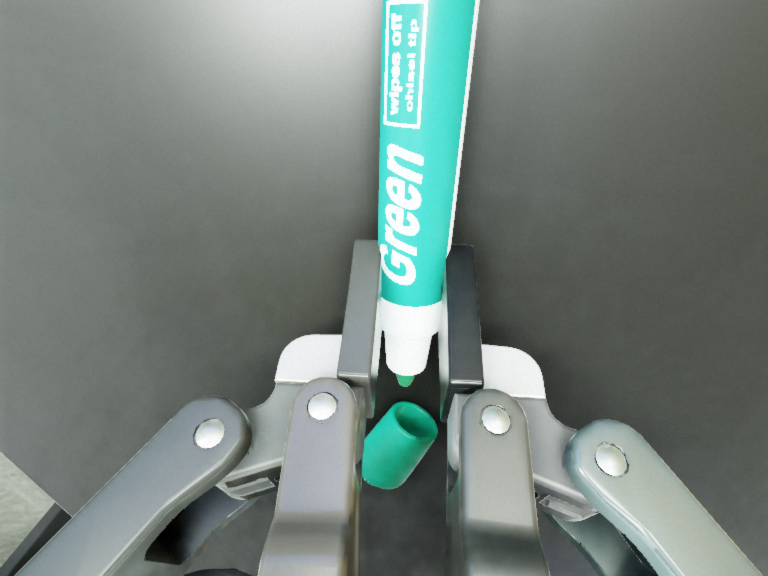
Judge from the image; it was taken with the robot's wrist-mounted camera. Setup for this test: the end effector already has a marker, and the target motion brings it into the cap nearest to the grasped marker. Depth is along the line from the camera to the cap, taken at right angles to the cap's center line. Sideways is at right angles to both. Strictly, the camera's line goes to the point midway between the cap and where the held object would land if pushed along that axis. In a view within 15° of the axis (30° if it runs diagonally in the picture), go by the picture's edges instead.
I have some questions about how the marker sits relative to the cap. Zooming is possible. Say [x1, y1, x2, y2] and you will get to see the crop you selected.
[290, 220, 530, 460]
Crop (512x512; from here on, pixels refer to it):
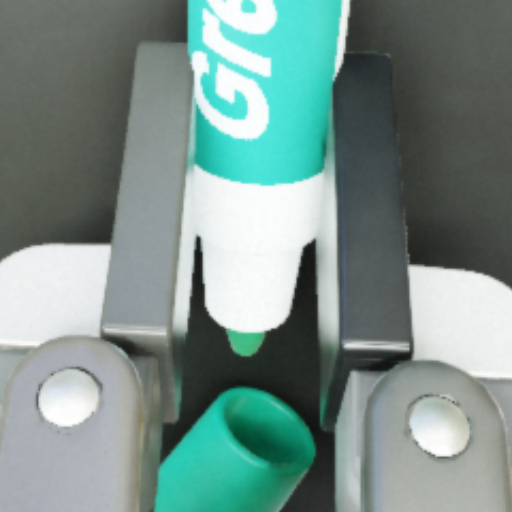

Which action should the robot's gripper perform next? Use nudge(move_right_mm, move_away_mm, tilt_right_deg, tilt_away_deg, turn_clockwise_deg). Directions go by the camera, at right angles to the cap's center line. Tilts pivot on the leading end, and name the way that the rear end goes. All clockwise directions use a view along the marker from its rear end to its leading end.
nudge(8.3, 5.6, 21, 11, 0)

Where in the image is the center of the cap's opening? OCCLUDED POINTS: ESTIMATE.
(265, 428)

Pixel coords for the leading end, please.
(244, 349)

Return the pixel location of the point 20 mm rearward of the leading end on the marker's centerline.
(253, 224)

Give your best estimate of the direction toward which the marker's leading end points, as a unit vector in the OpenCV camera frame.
[-0.03, 0.89, 0.46]

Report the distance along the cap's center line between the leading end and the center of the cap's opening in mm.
12.9 mm

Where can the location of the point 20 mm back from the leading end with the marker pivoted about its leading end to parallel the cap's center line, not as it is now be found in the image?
(315, 236)

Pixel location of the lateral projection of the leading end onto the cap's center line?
(307, 365)

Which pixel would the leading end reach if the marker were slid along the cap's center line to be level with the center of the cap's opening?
(204, 414)
